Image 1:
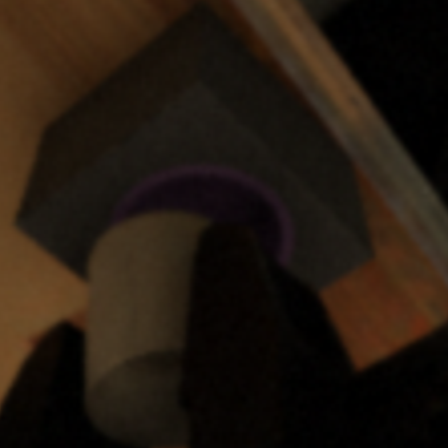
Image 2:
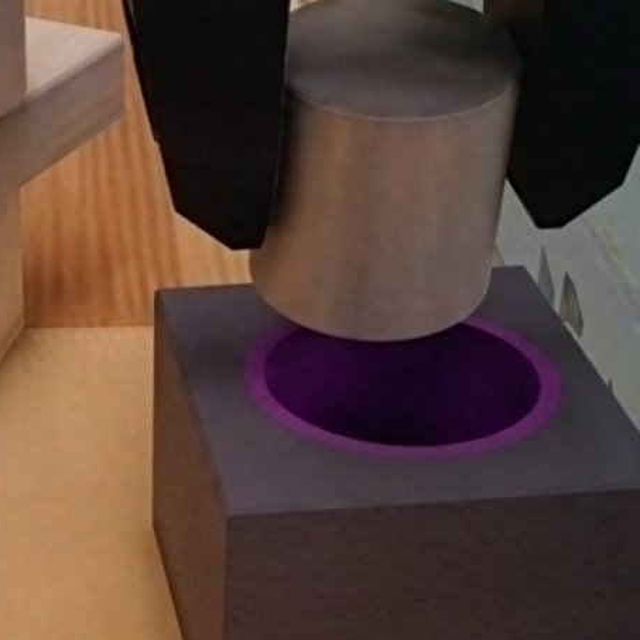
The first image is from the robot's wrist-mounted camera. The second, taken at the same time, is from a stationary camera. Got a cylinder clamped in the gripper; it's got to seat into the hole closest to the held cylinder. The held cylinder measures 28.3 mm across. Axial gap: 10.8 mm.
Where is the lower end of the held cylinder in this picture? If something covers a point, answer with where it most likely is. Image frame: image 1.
x=164, y=264
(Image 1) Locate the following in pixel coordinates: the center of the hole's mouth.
x=201, y=241
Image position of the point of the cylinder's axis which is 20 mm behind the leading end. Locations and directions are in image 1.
x=170, y=351
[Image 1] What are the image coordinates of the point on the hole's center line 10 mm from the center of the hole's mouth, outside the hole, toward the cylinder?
x=200, y=274
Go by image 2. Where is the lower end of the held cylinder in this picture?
x=367, y=271
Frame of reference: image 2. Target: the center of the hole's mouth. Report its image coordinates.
x=400, y=375
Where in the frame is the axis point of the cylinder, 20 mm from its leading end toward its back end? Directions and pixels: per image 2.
x=383, y=129
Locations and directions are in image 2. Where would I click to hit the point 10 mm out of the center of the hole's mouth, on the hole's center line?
x=405, y=301
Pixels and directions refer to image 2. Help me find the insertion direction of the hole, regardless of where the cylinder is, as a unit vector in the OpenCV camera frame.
[0.05, 0.87, 0.50]
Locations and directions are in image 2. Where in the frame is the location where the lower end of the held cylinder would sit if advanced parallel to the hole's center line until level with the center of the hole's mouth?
x=362, y=350
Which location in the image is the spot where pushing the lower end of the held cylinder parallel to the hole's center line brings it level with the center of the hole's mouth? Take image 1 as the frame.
x=167, y=228
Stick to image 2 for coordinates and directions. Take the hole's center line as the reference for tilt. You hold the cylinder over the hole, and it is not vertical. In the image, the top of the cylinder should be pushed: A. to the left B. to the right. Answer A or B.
A
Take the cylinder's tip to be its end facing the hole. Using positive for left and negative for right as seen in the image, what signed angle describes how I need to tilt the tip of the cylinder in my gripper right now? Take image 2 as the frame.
-2°
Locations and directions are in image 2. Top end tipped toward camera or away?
toward
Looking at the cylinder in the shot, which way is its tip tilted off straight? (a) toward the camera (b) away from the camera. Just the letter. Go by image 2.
b
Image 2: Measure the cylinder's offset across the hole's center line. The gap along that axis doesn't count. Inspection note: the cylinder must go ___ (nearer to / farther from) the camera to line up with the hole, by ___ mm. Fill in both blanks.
Nearer to, 5.7 mm
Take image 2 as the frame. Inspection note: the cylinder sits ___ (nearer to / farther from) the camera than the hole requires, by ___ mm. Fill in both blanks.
Farther from, 5.7 mm
